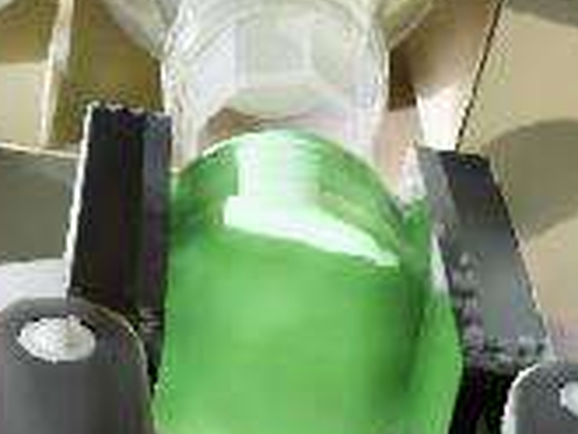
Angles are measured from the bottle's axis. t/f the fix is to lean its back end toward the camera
false
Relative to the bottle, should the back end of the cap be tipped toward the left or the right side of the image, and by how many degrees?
Toward the left side, 2 degrees
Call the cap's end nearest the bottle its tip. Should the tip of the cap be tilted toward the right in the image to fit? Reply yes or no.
yes
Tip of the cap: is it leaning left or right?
Left.
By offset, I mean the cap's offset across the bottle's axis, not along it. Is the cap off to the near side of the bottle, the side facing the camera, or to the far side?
far
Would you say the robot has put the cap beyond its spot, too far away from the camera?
Yes
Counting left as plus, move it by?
-0.7 mm
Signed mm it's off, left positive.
0.7 mm
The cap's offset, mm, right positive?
-0.7 mm
